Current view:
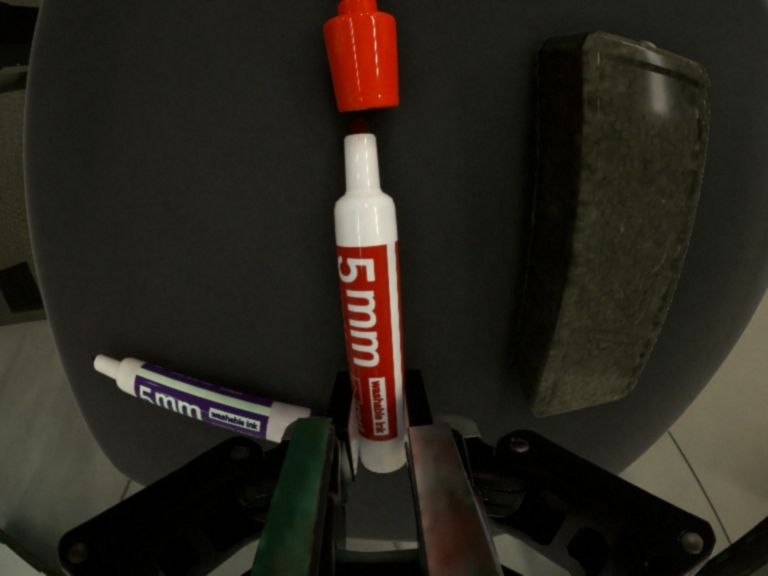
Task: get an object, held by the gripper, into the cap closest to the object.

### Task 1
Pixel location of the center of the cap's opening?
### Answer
[368, 108]

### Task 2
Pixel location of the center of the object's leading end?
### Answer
[358, 118]

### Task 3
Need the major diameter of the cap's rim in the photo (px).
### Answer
53 px

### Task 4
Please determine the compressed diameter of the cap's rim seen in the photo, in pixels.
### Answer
1 px

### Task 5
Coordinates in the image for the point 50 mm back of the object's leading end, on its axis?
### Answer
[370, 291]

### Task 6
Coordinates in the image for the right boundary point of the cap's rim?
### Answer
[395, 106]

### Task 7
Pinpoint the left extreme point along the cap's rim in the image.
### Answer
[342, 112]

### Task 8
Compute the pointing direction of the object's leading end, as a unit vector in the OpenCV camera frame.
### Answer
[-0.06, -0.96, -0.29]

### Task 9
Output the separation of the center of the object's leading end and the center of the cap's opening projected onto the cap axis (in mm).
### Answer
2.4 mm

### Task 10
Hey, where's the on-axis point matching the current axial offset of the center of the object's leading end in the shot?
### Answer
[369, 117]

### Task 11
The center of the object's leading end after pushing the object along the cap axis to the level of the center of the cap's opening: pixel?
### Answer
[357, 110]

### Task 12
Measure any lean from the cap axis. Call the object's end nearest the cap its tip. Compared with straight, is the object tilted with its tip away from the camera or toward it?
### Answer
It's tilted with its tip away from the camera.

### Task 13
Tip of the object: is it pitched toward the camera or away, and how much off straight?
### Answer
Away, 12°

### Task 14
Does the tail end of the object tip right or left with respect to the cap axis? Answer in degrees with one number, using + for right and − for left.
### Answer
-3

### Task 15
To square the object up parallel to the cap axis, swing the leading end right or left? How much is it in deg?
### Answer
left, 3°

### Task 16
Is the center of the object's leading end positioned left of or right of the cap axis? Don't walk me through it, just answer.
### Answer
left

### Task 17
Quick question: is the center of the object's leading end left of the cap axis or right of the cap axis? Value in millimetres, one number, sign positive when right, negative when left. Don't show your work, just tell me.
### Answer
-3.0

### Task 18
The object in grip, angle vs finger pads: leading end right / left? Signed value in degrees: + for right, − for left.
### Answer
-1

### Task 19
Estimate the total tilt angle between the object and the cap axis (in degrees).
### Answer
13°
